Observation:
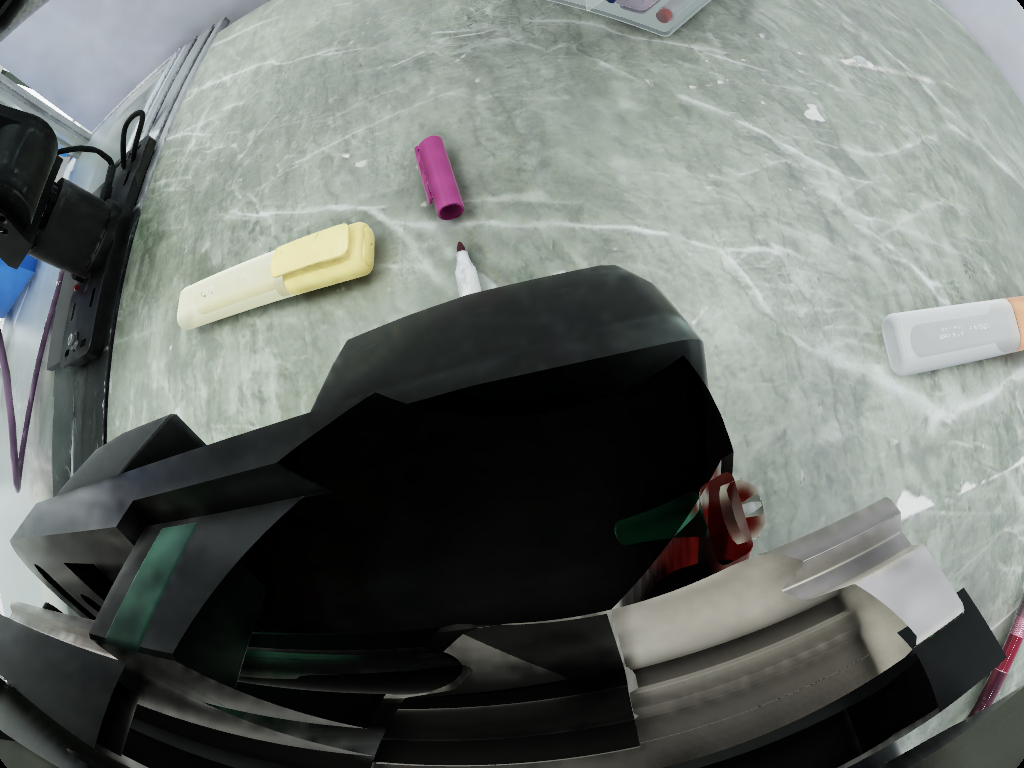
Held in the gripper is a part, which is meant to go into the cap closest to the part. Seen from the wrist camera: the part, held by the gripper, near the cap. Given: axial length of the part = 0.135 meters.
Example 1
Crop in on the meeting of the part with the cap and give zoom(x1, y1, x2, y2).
zoom(370, 170, 520, 320)
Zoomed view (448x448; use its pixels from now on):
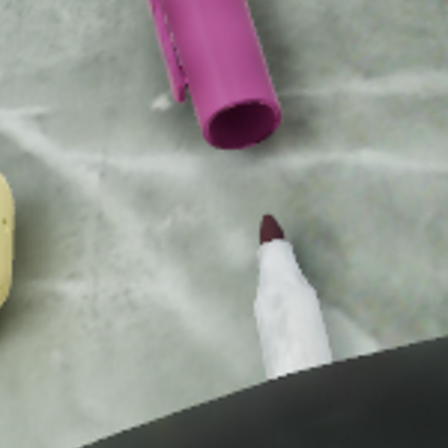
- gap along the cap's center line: 13 mm
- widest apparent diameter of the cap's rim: 71 px
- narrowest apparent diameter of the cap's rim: 41 px
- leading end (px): (267, 215)
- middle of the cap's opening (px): (242, 125)
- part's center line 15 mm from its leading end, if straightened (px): (297, 310)
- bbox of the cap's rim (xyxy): [208, 102, 276, 147]

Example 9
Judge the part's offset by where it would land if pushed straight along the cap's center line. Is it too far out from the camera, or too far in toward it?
Too far out from the camera, 3 mm.

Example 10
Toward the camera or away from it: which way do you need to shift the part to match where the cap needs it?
Toward

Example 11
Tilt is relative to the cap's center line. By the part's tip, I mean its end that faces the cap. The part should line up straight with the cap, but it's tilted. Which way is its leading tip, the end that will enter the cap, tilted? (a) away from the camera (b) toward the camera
a

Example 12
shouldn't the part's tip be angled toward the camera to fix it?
yes

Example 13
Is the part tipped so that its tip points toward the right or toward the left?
Its tip points toward the right.

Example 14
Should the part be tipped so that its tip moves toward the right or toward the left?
Its tip should move toward the left.
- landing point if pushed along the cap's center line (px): (243, 139)
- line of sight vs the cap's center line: 53.1 deg
